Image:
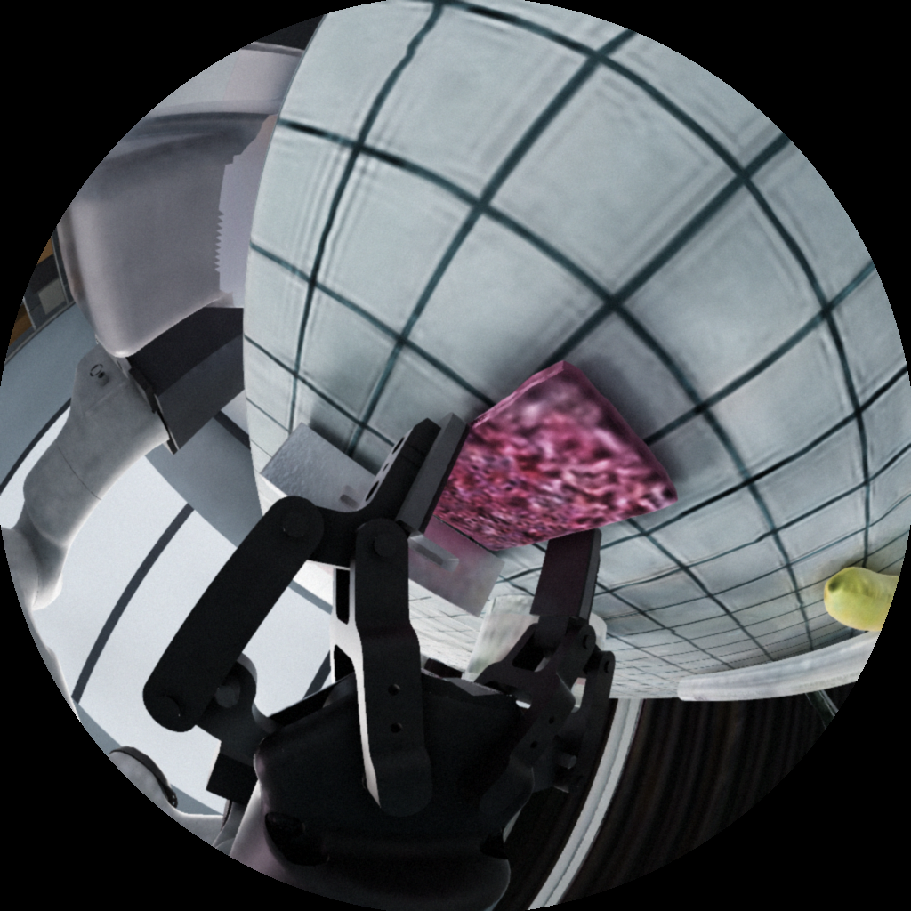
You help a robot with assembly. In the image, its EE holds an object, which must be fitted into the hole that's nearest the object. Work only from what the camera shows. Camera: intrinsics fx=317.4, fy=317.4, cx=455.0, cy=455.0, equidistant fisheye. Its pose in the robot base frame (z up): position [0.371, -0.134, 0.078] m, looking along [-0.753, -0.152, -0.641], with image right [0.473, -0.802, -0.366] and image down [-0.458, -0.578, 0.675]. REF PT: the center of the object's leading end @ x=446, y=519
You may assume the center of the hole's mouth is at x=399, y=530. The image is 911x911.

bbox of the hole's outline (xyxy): [337, 485, 459, 572]
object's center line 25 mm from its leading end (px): x=479, y=506
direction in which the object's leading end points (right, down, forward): [-0.55, 0.35, 0.76]
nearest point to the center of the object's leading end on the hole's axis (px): x=402, y=529
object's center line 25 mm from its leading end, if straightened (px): x=469, y=510
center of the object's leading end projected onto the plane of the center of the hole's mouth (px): x=442, y=520
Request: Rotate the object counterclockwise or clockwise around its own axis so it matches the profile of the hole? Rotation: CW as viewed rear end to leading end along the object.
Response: clockwise
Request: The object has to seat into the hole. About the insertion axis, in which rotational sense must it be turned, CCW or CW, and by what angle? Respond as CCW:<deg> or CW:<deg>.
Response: CW:4.2
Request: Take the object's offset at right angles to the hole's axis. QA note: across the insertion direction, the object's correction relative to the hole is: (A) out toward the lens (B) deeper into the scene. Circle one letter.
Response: A
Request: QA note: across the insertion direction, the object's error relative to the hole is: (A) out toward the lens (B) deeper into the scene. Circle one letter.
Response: B
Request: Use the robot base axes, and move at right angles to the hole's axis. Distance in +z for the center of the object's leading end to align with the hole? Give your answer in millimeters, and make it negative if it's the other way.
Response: +15
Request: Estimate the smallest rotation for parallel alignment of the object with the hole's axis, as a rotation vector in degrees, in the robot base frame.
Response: [-2, -9, 7]
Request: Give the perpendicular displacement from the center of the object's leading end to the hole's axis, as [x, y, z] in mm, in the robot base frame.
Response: [-3.3, 14.8, 15.2]
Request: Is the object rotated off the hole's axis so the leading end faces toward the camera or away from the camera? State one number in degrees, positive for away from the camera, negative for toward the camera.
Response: -12.0
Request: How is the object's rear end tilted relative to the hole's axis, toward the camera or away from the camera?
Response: away
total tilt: 12.0 deg
